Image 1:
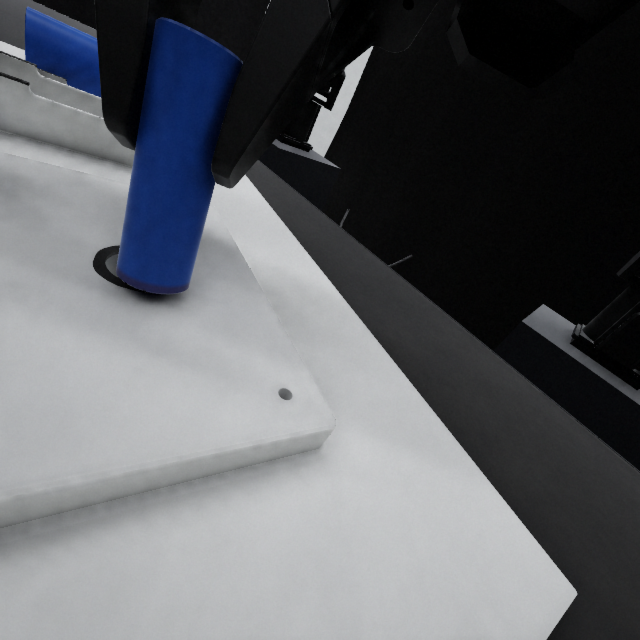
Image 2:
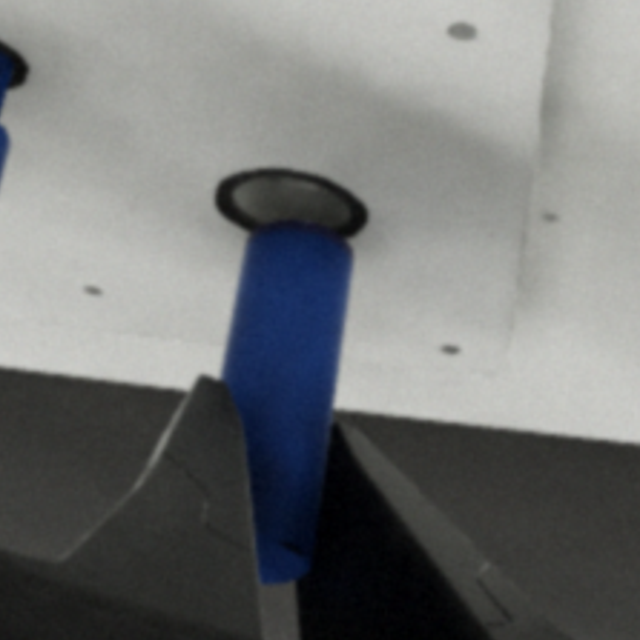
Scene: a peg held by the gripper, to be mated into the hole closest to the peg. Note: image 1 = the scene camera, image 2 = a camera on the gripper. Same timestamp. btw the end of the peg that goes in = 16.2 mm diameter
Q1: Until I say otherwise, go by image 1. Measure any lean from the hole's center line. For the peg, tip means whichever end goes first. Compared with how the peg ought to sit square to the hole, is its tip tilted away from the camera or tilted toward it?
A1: Toward it
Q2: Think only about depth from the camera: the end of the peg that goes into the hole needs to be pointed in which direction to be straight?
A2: Away from the camera
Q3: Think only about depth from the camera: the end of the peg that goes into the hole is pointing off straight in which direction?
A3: Toward the camera
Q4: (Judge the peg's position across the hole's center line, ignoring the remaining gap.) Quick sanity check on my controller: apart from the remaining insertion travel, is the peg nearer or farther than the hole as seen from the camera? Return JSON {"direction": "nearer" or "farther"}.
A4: {"direction": "nearer"}
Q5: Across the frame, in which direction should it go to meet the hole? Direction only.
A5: left
